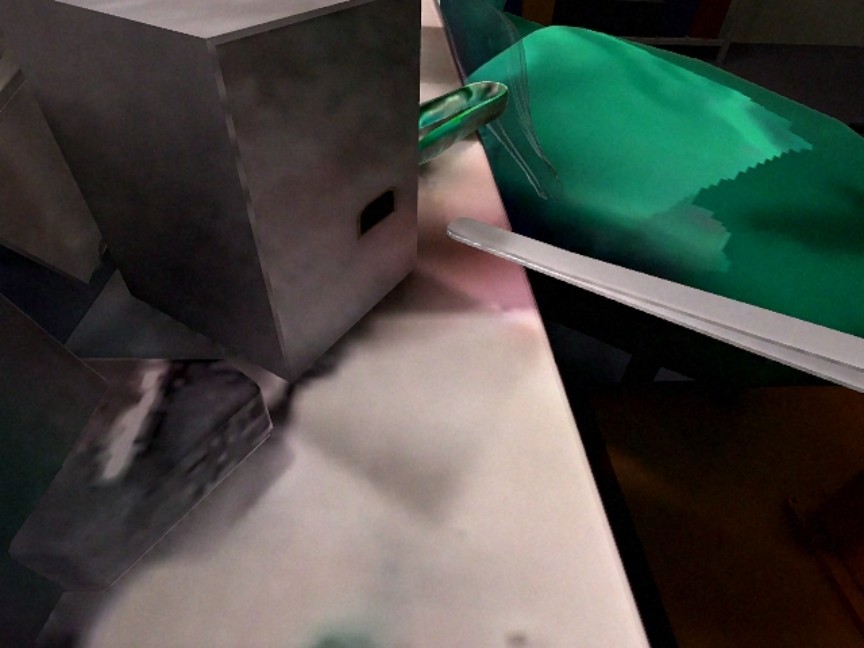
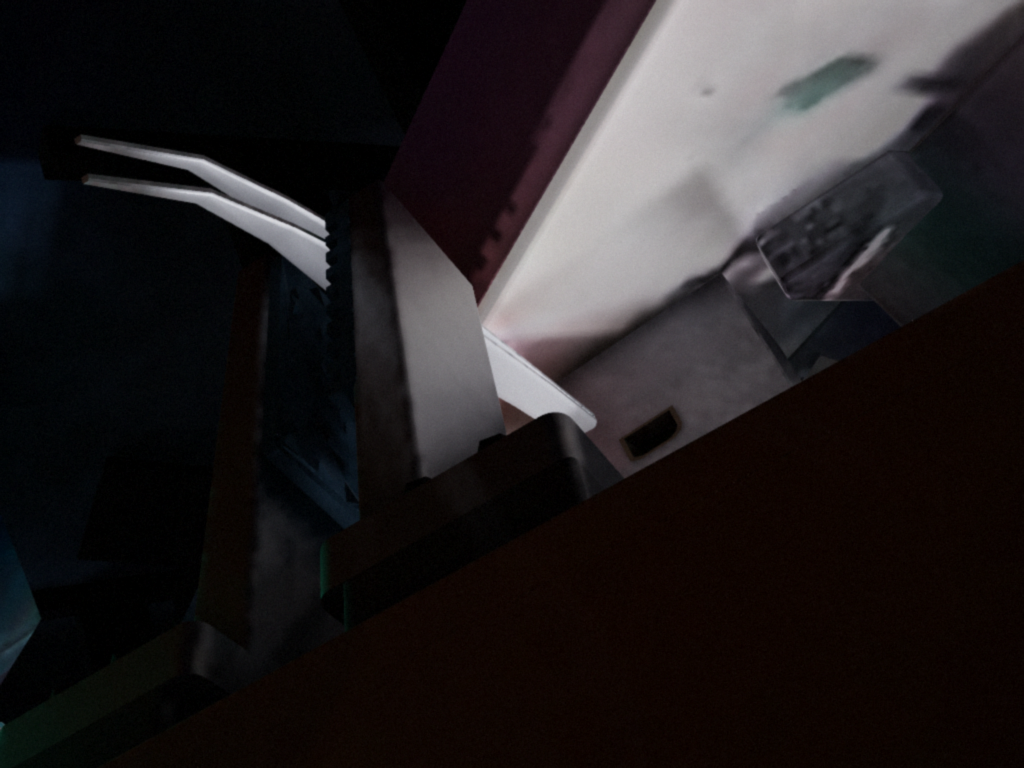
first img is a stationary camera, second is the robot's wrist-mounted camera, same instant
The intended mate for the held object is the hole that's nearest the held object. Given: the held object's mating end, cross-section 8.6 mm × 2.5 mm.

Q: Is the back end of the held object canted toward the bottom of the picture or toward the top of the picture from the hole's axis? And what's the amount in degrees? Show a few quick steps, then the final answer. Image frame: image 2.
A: Leading end at [583, 428]
50 mm back along its center line: [473, 357]
If it were straight, that would be at [469, 352]
The difference has a component of 5.9 px toward the bottom of the picture
At about 5.31 px/mm, that's 5.9 / 5.31 = 1.1 mm
Its back end leans asin(1.1 / 50) = 1° that way, so its leading end points toward the top of the picture
Final answer: 1° down
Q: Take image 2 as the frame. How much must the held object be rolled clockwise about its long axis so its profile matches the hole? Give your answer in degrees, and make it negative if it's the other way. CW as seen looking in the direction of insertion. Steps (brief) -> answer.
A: Across its leading end, its midline runs from [567, 436] to [598, 421]
Matched to the hole, that would run from [568, 438] to [597, 419]
So it's rolled about 6° clockwise
Final answer: -6
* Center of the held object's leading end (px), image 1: [453, 224]
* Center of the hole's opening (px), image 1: [377, 210]
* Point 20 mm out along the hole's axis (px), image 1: [462, 241]
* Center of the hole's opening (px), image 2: [652, 435]
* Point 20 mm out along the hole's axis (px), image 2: [617, 409]
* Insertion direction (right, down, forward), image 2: [0.45, 0.30, 0.84]
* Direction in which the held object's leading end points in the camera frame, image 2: [0.44, 0.28, 0.85]
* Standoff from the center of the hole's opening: 12.8 mm
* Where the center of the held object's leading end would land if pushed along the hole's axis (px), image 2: [606, 444]
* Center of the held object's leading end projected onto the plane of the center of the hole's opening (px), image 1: [404, 207]
